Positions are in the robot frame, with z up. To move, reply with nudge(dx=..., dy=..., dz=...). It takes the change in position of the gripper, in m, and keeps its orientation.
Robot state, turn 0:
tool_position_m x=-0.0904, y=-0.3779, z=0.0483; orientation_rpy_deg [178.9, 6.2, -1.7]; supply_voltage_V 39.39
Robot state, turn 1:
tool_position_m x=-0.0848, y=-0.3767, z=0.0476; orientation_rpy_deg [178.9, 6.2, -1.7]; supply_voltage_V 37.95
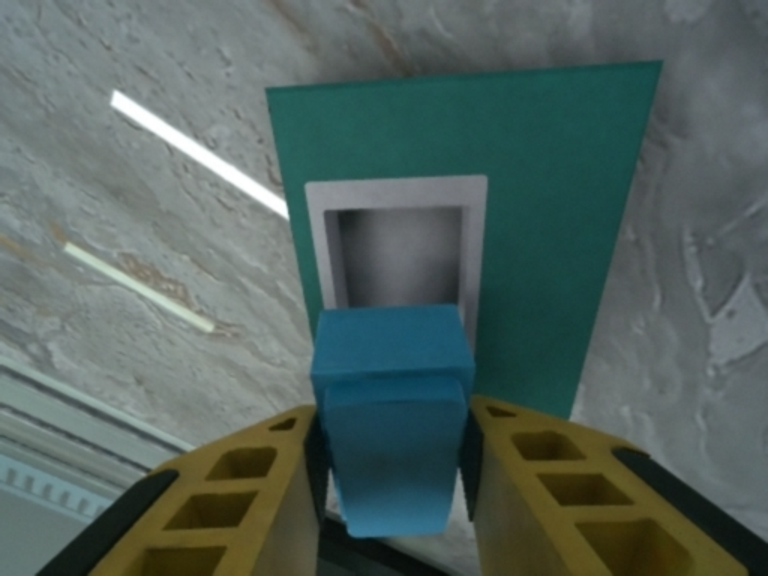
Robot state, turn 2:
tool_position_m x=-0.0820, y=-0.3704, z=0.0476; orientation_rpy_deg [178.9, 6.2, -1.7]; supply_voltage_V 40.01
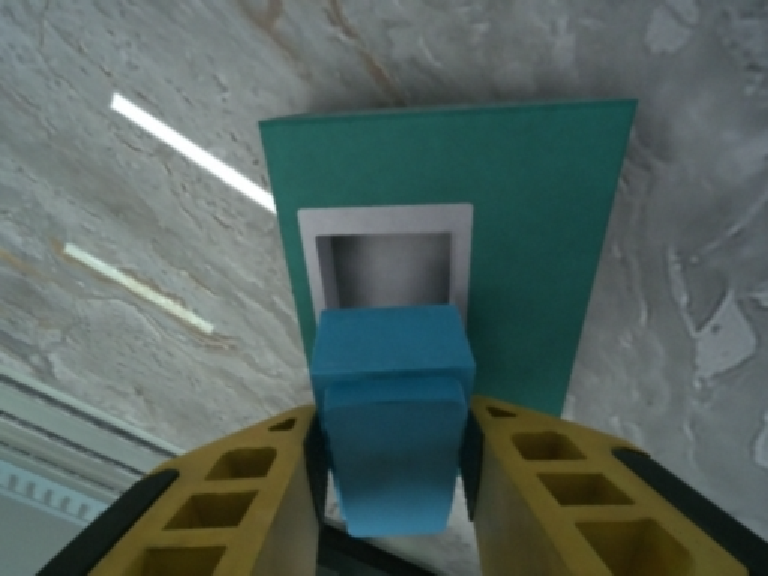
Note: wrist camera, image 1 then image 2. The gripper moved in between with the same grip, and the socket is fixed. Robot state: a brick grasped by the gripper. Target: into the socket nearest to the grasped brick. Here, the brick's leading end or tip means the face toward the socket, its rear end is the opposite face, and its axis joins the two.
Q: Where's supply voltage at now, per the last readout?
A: 40.01 V
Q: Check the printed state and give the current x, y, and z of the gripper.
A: x=-0.0820, y=-0.3704, z=0.0476
